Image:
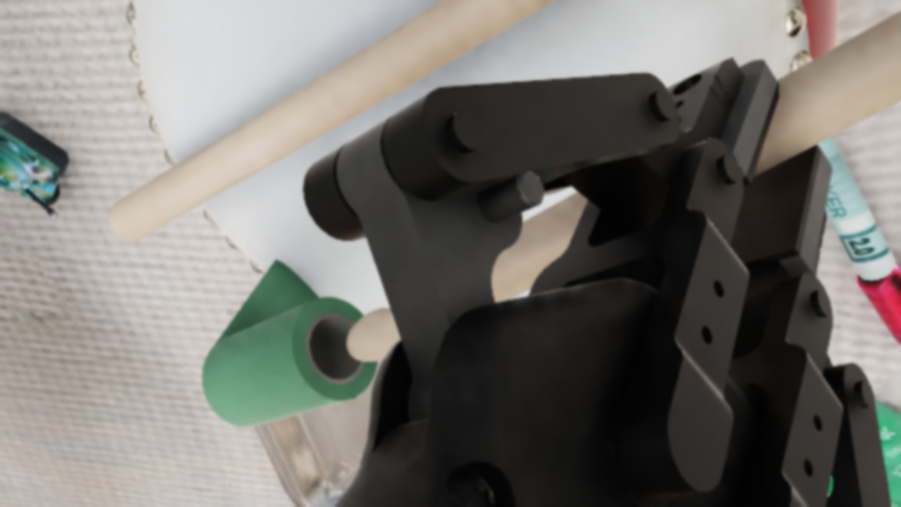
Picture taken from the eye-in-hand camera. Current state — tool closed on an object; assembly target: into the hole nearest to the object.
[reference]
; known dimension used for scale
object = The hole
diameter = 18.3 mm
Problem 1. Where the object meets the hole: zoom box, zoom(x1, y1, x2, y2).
zoom(270, 270, 420, 420)
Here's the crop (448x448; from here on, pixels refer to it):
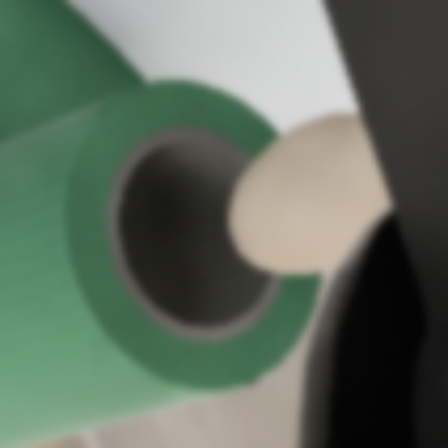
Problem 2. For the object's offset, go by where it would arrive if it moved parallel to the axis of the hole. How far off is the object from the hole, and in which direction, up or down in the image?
1.8 mm down
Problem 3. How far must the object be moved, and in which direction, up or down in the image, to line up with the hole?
1.8 mm up
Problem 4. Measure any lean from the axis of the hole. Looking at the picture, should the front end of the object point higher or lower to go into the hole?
higher
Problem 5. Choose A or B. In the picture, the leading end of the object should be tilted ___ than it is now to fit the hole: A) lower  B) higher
B
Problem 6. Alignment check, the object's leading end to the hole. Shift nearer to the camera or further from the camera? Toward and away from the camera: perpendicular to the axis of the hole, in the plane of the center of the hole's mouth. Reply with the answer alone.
Further
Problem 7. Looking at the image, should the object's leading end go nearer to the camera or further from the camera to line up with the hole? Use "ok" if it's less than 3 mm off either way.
ok
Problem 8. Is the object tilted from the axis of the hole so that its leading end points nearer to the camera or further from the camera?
Nearer
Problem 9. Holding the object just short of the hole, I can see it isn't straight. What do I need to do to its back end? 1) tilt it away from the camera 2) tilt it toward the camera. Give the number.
2
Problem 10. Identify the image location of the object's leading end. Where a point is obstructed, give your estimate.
(247, 236)
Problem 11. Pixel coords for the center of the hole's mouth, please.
(198, 232)
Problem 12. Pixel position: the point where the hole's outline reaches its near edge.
(123, 258)
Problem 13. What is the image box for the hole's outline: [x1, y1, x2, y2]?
[118, 139, 275, 328]
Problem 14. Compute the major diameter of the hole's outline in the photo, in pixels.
191
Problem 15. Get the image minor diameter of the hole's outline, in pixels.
152
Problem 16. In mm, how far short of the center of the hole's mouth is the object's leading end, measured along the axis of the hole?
9.0 mm
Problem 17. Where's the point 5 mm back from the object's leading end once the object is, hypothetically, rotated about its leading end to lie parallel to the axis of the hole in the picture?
(279, 225)
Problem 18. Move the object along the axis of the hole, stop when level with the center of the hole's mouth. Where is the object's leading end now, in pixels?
(191, 255)
